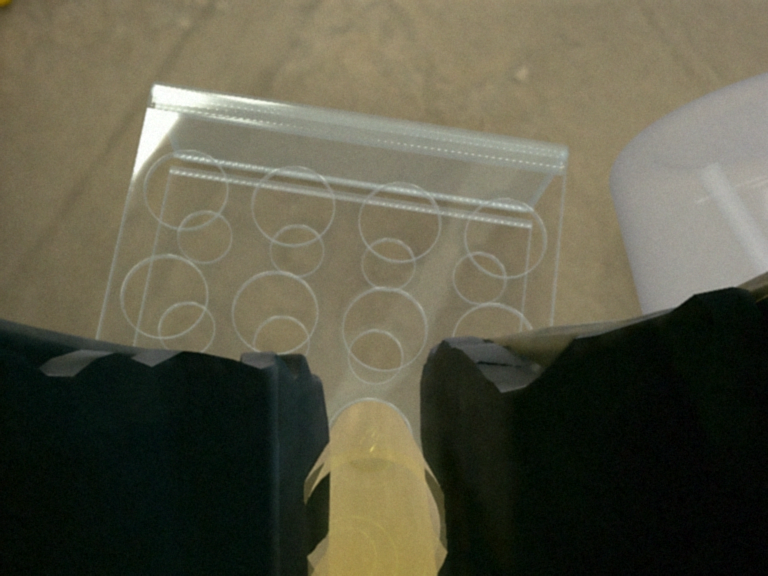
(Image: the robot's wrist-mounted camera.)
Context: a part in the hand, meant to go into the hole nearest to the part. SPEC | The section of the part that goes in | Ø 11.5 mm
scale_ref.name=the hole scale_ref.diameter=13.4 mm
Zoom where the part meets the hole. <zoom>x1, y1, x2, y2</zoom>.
<zoom>260, 300, 460, 500</zoom>
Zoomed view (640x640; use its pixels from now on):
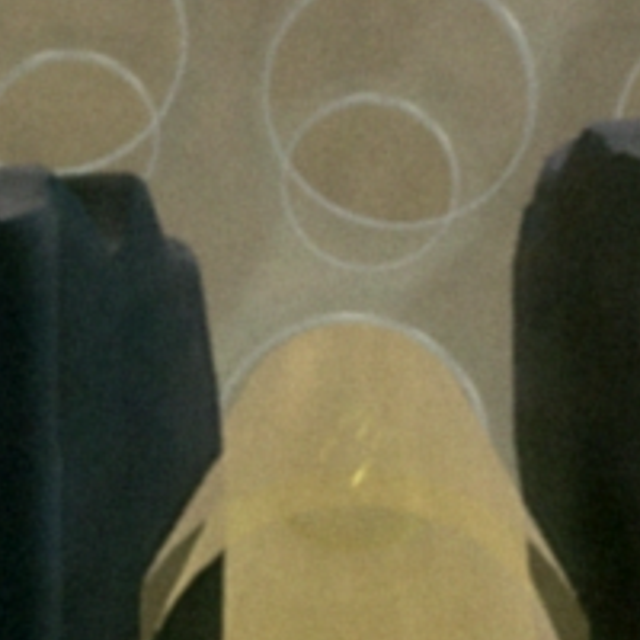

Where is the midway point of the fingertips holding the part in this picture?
(324,92)

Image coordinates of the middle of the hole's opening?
(350,454)

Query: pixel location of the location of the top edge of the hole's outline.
(350,317)

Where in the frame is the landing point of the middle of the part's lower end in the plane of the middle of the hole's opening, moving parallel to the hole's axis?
(349,440)

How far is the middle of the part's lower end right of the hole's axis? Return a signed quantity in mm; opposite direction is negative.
0

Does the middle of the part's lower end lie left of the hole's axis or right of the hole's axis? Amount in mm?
0 mm

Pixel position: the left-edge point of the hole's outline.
(212,454)

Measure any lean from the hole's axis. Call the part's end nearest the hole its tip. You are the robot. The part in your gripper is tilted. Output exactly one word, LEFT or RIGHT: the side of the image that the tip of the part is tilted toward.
RIGHT

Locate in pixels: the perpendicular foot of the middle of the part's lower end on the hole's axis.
(353,449)

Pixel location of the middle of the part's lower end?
(352,435)

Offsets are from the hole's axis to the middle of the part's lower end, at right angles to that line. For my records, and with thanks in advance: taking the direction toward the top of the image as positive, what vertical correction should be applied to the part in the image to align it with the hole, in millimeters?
-1 mm

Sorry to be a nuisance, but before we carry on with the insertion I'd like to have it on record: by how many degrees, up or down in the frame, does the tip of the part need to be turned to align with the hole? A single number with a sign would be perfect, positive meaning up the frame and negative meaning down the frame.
-10°

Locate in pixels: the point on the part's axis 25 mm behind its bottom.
(352,492)

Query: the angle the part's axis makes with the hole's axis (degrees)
11
